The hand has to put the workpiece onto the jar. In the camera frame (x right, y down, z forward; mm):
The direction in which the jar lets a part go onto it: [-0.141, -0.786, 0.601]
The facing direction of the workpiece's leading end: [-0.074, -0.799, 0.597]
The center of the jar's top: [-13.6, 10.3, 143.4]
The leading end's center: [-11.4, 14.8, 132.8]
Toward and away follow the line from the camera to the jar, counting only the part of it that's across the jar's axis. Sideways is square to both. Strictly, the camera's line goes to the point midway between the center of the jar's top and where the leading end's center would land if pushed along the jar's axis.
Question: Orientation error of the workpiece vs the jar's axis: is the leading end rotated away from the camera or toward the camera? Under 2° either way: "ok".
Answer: ok

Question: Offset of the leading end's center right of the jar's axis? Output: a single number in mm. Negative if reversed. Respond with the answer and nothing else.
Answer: 1

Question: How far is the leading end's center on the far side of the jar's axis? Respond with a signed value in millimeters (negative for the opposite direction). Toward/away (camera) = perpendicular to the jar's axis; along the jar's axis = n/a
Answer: -6

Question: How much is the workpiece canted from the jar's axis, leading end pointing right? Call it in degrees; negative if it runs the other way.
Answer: 4
